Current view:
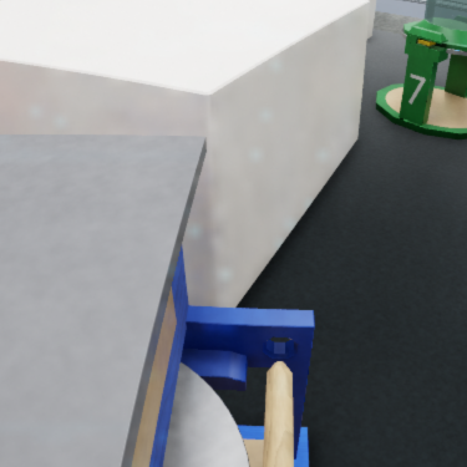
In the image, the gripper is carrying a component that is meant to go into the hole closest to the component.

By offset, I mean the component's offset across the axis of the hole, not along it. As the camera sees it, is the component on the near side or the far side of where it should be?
the near side
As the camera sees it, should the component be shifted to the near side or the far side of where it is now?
the far side
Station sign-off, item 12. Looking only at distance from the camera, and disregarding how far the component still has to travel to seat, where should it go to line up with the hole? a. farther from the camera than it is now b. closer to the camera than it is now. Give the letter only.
a
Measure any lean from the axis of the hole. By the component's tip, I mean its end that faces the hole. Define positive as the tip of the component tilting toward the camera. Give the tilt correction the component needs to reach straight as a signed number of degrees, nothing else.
12
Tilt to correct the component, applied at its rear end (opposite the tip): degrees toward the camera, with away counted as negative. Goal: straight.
-12°
